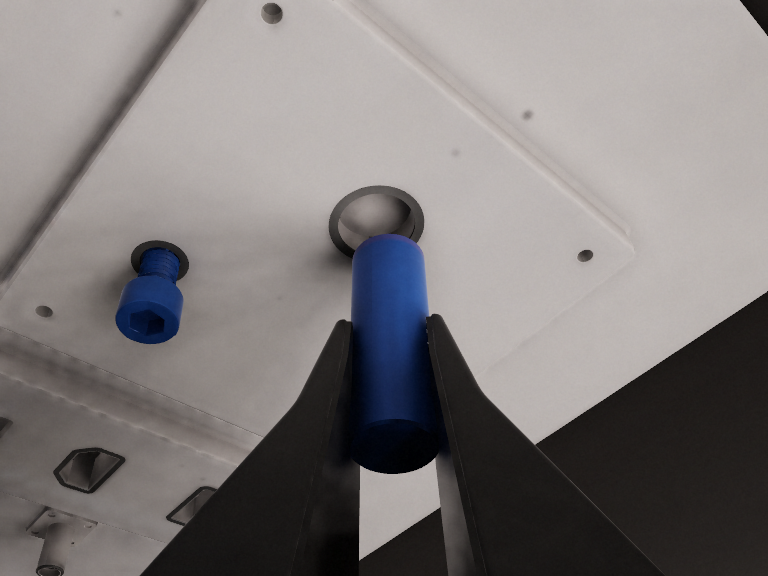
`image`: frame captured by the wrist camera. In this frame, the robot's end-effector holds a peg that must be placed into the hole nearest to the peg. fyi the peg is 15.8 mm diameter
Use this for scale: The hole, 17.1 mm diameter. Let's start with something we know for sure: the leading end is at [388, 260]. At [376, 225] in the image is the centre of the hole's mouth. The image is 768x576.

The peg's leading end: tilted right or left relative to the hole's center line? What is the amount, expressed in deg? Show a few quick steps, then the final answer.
Leading end at [388, 260]
30 mm back along its center line: [391, 363]
If it were straight, that would be at [402, 361]
The difference has a component of 11.6 px left
At about 5.29 px/mm, that's 11.6 / 5.29 = 2.2 mm
Its tail end leans asin(2.2 / 30) = 4° that way, so its leading end points right
=> Right, 4°
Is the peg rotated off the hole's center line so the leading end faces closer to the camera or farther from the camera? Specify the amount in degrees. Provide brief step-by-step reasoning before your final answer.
Leading end at [388, 260]
30 mm back along its center line: [391, 363]
If it were straight, that would be at [402, 361]
The difference has a component of 1.2 px farther from the camera
At about 3.56 px/mm, that's 1.2 / 3.56 = 0.3 mm
Its tail end leans asin(0.3 / 30) = 1° that way, so its leading end points closer to the camera
=> Closer, 1°
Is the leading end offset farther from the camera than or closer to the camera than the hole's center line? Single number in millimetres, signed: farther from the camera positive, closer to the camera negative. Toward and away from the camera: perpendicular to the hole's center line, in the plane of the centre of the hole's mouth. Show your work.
Leading end at [388, 260], hole at [376, 225]
Gap along the axis ≈ 6.2 mm
Pushed straight in, it lands at [385, 243]
Its miss has a component of 18.3 px farther from the camera
Scale that way ≈ 3.54 px/mm
Offset = 18.3 / 3.54 = 5.2 mm
=> 5.2
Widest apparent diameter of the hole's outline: 77 px
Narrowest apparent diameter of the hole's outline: 62 px
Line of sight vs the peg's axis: 41°
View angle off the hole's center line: 37°
